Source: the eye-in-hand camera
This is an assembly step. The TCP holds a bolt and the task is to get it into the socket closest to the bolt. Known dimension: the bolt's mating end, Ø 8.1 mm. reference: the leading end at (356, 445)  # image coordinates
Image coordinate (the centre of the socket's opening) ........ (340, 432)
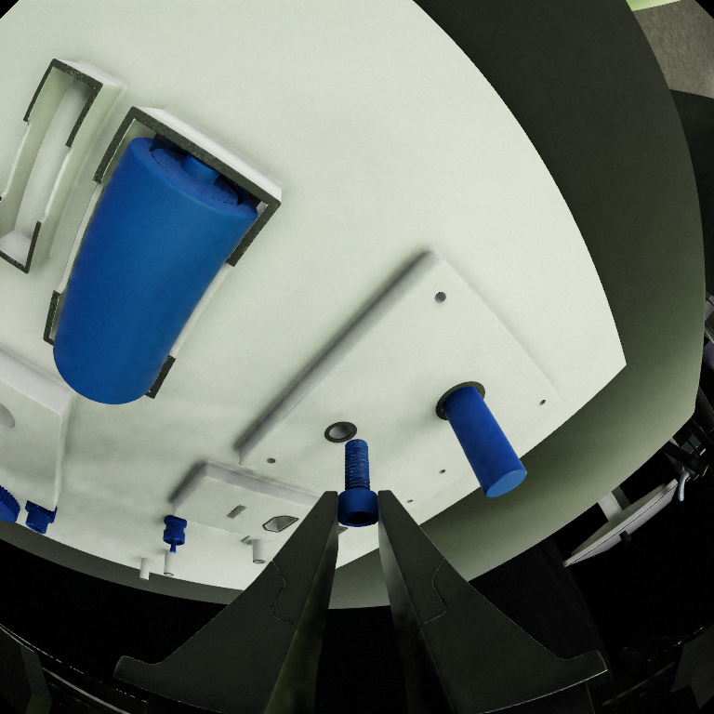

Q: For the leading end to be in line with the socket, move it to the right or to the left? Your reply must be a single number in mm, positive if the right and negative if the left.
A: -4.5
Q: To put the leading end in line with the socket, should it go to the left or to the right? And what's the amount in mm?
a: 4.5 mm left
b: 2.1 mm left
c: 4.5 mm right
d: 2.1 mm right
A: a
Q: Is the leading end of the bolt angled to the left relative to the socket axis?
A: No
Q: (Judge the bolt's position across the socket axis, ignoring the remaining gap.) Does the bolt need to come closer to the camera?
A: No.
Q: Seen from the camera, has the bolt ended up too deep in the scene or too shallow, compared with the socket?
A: Too shallow
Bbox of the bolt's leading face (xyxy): [345, 438, 368, 452]
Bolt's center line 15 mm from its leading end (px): (357, 482)
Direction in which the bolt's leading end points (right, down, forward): [-0.02, -0.63, 0.78]
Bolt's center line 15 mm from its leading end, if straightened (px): (365, 481)
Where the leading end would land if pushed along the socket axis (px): (350, 422)
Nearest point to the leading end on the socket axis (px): (346, 456)
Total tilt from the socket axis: 10 degrees
